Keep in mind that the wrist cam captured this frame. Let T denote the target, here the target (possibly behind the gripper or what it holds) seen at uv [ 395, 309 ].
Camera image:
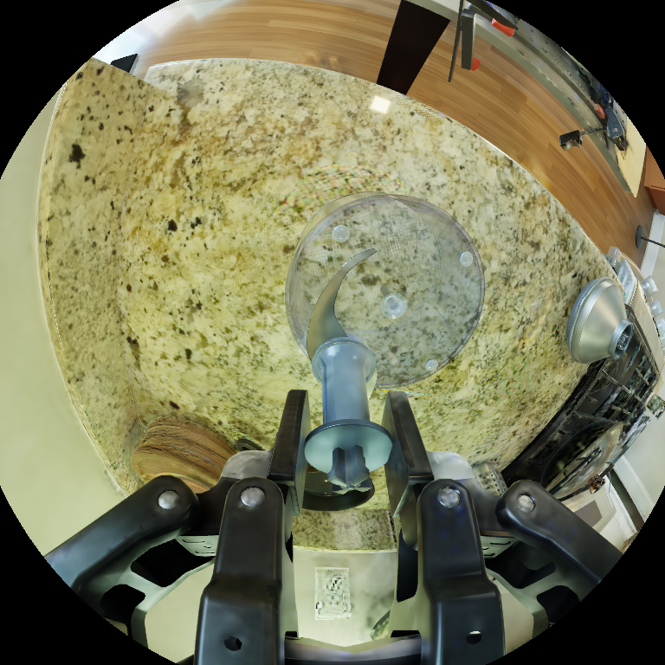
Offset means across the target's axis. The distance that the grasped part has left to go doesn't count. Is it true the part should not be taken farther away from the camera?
Yes
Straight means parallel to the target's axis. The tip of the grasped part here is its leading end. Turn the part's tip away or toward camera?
toward
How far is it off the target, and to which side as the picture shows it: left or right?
32 mm to the left
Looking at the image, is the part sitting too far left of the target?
Yes
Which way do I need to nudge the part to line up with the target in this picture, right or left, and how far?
Right, 32 mm
